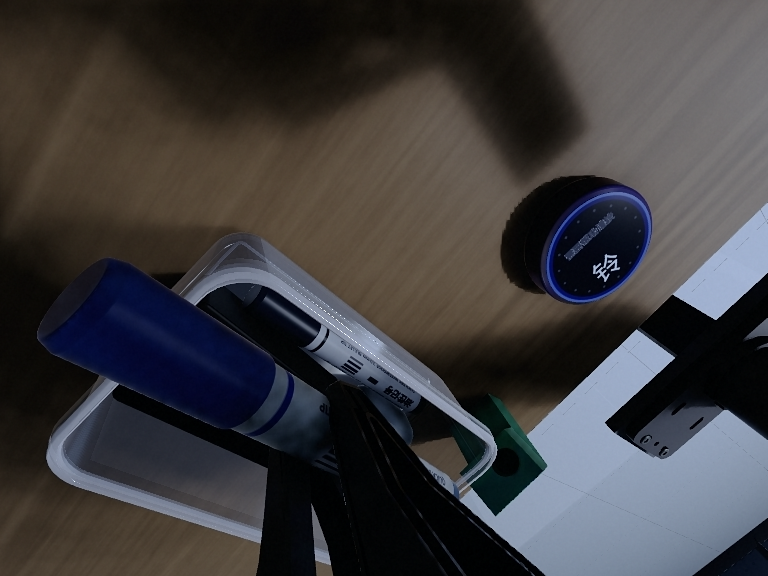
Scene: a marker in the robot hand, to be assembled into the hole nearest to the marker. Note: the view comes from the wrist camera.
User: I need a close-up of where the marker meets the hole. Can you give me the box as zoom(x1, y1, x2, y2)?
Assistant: zoom(400, 410, 540, 550)
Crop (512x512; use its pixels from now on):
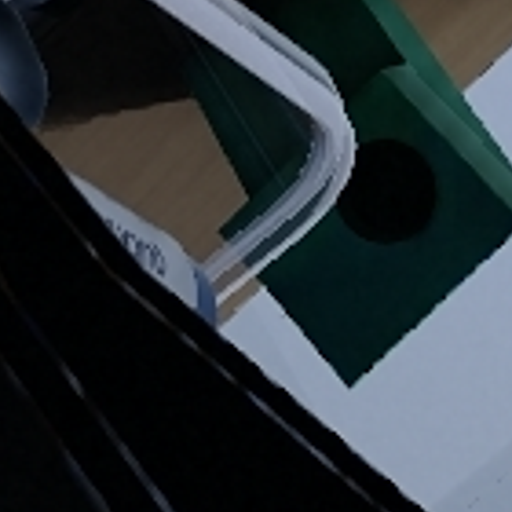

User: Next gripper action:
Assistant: Swing the marker's rear end 8.6° right and 20.9° down in the image, pivoting on its leading end. Shift the marker 3.2 mm right and 1.3 mm up in the image. Then guide it straight in.
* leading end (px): (156,325)
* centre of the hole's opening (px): (384,191)
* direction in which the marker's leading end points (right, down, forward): [0.52, 0.55, 0.65]
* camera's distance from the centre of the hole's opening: 30.2 cm

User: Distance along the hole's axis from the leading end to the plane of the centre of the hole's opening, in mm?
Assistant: Can't tell exactly from nearly end-on: about 97 to 128 mm. A look from the side would help.
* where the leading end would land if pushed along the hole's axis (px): (365,198)
